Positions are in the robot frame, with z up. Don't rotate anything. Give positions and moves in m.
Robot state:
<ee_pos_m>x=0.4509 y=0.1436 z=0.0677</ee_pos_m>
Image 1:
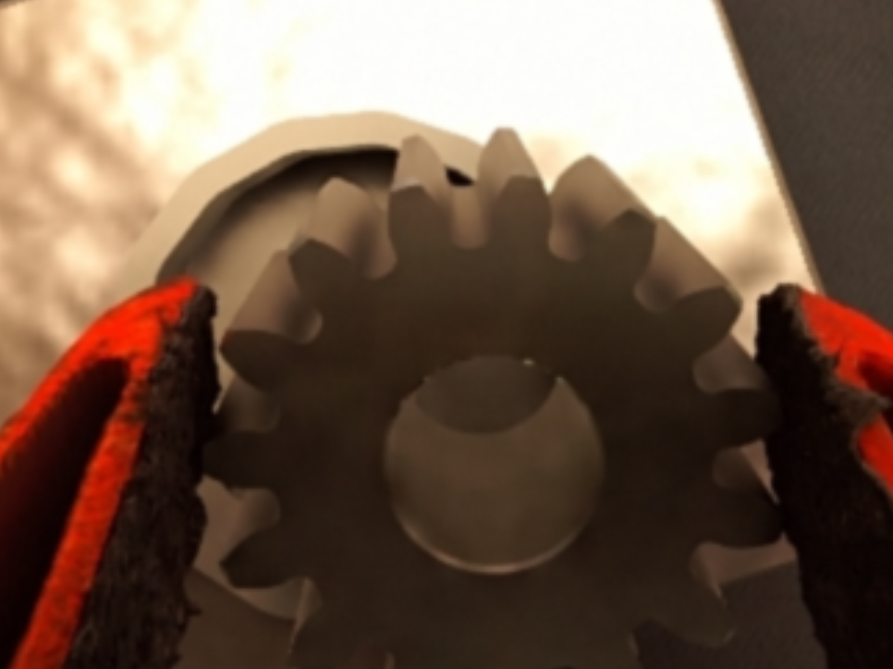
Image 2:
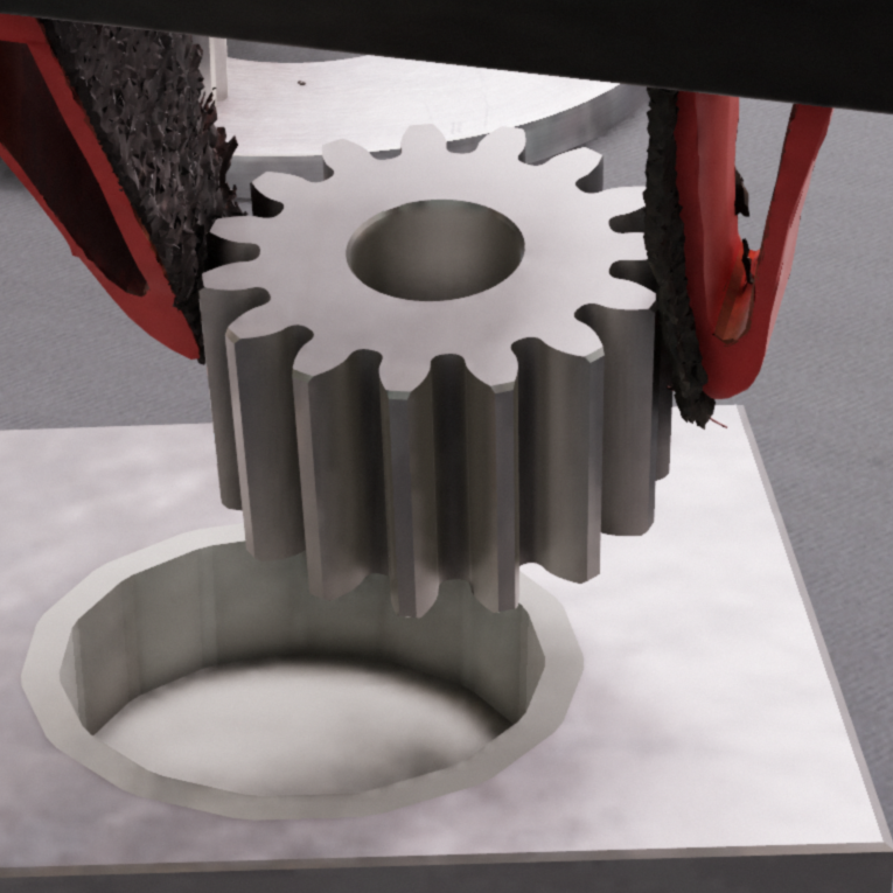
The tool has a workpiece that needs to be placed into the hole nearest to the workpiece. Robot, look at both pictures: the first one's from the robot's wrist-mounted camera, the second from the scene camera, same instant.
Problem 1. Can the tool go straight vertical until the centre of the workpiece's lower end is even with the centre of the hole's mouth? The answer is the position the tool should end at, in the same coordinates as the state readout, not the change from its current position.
x=0.4509 y=0.1436 z=0.0472
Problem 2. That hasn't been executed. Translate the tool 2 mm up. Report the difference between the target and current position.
x=0.0000 y=0.0000 z=0.0020
